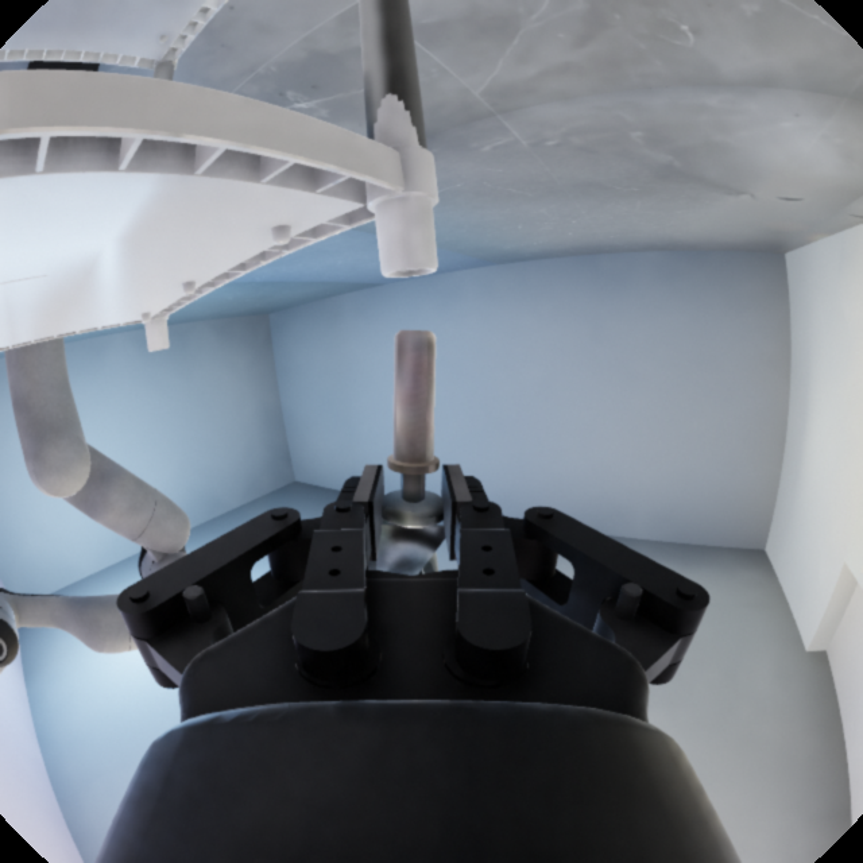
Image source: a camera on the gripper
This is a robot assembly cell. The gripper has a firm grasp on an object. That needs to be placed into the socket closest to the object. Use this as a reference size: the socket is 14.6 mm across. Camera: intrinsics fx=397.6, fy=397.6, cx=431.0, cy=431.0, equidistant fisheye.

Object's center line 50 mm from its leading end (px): (411, 467)
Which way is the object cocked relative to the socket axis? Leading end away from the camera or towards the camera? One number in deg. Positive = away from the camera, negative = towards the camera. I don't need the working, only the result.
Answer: +1
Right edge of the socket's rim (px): (431, 270)
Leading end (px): (415, 330)
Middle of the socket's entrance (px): (409, 272)
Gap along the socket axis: 21 mm
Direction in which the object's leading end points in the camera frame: [0.04, -0.97, -0.23]
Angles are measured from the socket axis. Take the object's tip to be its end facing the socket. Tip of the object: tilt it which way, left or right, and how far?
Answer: 8° to the left
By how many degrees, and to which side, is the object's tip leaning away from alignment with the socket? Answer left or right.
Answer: 8 degrees, right
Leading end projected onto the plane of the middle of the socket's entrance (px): (409, 272)
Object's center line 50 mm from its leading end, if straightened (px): (429, 466)
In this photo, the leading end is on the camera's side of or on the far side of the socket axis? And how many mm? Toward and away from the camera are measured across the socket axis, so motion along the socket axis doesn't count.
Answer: Hard to tell from this view: somewhere between 12 mm to the camera's side and 2 mm to the far side. A closer look or another angle would help.
